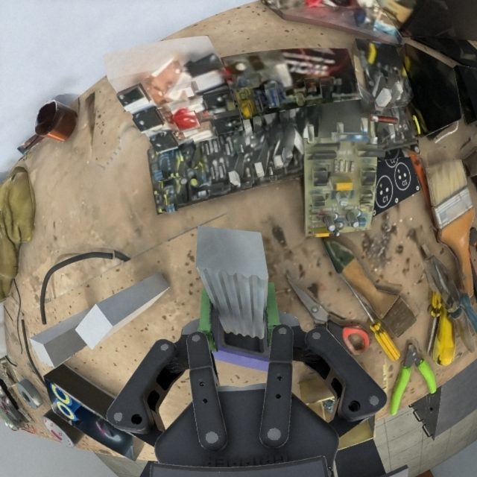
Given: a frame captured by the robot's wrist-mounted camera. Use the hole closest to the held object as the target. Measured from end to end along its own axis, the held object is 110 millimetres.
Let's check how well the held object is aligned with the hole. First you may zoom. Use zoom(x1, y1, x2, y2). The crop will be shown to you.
zoom(120, 140, 350, 370)
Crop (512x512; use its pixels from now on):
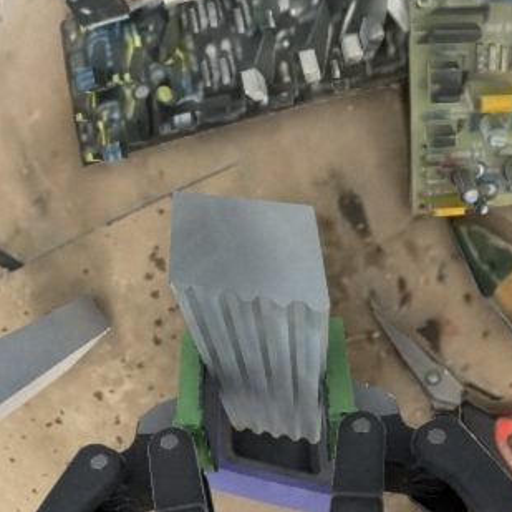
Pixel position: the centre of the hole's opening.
(273, 433)
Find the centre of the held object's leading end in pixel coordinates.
(272, 403)
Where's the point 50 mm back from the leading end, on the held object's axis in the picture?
(262, 354)
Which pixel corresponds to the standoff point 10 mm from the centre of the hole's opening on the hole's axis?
(276, 421)
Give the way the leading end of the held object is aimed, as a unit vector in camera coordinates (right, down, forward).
[0.08, 0.62, 0.78]
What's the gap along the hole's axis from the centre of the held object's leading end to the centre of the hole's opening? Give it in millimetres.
7 mm
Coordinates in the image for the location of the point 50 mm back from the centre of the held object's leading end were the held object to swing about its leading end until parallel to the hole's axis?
(290, 325)
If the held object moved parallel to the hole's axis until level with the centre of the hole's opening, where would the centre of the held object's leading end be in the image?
(270, 412)
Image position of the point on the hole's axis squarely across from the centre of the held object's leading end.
(275, 424)
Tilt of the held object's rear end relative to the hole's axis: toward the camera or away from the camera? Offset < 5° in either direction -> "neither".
toward
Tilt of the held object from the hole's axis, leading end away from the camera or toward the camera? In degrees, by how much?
away, 15°
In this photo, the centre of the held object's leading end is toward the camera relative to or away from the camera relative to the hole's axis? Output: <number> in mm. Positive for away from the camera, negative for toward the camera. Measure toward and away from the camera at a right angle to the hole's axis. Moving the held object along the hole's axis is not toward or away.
9
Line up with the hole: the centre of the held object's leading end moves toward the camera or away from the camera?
toward
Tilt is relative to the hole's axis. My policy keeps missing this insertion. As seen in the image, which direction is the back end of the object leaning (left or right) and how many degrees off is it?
Left, 7 degrees
